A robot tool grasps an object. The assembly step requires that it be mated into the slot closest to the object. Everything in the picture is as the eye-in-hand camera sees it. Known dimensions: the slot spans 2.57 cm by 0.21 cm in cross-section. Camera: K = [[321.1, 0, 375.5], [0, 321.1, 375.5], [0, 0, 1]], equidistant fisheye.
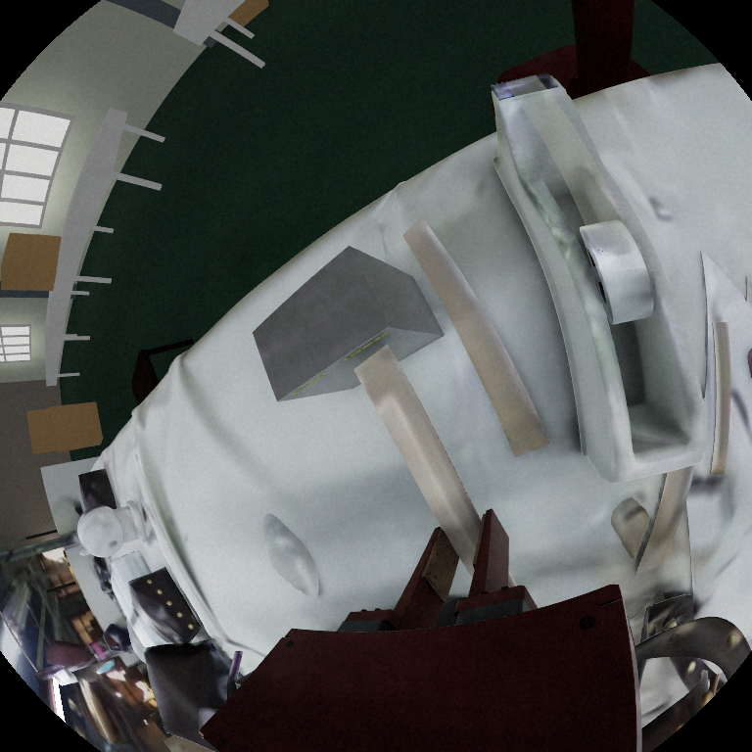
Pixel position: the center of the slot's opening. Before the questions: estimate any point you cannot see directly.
(364, 347)
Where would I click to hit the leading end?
(369, 356)
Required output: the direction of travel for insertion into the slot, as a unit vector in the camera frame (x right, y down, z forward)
[-0.41, -0.89, 0.17]
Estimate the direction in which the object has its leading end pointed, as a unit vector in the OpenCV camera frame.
[-0.49, -0.86, 0.13]
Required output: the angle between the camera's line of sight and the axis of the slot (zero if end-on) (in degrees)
75°
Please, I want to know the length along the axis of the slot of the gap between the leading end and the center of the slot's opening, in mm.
6 mm
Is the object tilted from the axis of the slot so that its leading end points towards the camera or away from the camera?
towards
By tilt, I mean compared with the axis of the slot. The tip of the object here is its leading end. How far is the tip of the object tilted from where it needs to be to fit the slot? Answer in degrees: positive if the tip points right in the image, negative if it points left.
-5°
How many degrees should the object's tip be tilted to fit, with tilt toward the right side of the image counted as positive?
5°
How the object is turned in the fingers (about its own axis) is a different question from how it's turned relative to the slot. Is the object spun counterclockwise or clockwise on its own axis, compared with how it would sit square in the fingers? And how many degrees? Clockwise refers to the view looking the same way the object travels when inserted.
0°
